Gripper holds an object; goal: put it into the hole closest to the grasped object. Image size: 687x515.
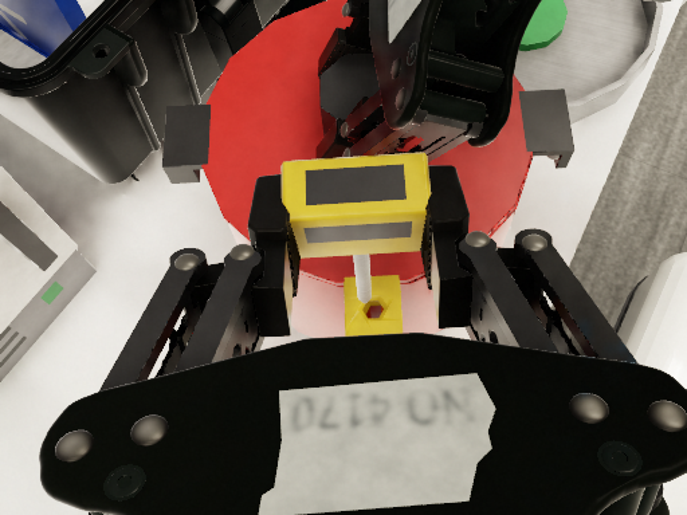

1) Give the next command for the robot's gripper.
Shift the object 0.002 m to the right and 0.003 m further from the camera. Then guide it straight in.
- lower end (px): [365, 301]
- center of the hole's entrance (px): [372, 308]
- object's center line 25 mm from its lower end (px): [362, 270]
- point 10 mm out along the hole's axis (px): [372, 297]
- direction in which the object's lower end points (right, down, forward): [0.05, 0.37, 0.93]
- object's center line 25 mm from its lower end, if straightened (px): [363, 270]
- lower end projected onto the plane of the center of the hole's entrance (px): [366, 318]
